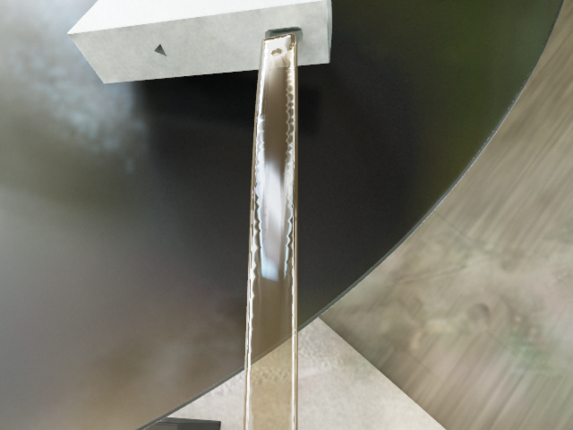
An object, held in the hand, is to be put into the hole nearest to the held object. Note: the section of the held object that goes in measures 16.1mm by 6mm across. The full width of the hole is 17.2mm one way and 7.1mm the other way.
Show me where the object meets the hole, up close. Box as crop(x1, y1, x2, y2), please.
crop(220, 0, 340, 120)
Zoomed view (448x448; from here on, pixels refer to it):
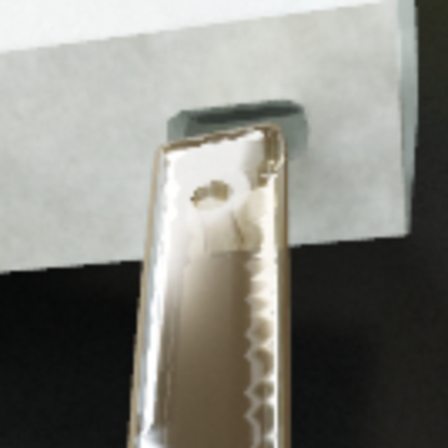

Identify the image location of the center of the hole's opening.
[237, 136]

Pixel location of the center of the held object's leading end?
[220, 147]

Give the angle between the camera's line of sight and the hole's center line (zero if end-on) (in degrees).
28°

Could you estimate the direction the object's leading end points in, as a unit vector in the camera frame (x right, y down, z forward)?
[0.01, -0.88, 0.47]

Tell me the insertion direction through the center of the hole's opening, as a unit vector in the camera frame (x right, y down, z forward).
[0.11, -0.84, 0.53]

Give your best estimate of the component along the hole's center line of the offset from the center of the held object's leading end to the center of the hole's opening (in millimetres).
2 mm

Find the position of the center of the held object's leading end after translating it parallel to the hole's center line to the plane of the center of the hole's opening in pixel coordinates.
[222, 139]

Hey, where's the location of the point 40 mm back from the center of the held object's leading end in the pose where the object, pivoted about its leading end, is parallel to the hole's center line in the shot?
[170, 362]

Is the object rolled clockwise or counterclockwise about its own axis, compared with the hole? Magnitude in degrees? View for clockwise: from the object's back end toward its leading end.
counterclockwise, 2°

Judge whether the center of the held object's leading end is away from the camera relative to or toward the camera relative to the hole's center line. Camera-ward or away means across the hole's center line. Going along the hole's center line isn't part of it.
away

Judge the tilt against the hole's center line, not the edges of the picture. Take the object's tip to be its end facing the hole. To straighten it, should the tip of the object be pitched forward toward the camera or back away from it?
The tip should be pitched back away from the camera.

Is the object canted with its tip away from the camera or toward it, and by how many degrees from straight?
Tip toward the camera, 2°

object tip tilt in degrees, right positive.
-7

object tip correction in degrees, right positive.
7
